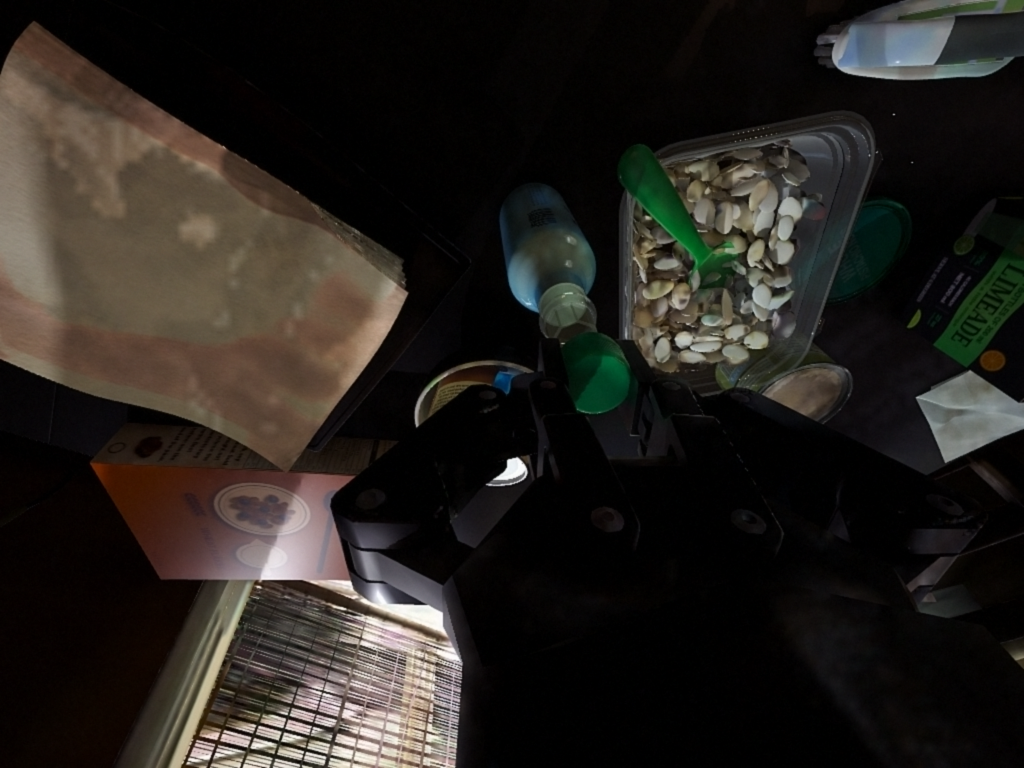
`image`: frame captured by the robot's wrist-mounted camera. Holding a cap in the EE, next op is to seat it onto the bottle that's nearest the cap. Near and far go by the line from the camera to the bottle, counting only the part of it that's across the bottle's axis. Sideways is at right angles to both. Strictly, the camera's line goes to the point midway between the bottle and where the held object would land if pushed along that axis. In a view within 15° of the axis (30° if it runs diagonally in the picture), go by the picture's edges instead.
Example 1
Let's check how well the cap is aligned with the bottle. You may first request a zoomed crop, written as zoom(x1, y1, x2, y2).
zoom(530, 290, 650, 410)
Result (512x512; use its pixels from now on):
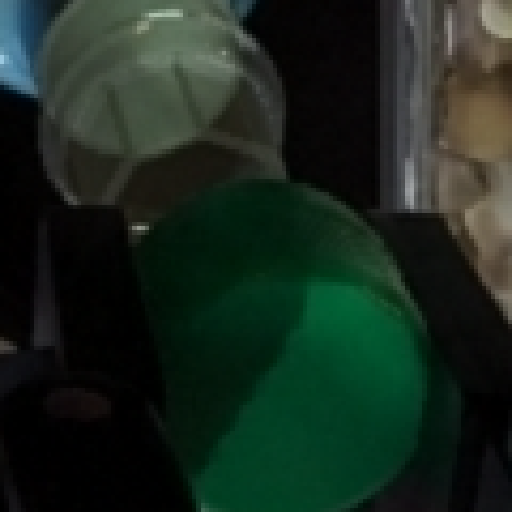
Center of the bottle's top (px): [194, 219]
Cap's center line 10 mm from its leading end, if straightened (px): [275, 376]
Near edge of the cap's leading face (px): [207, 187]
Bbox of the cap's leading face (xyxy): [112, 178, 389, 428]
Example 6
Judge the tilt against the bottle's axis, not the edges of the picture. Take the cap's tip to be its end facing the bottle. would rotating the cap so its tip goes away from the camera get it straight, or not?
no
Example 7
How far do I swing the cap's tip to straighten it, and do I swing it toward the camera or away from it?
12°, toward the camera
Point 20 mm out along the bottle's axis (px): [236, 342]
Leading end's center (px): [250, 308]
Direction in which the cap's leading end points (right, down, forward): [0.00, -0.47, 0.88]
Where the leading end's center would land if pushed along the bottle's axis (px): [214, 209]
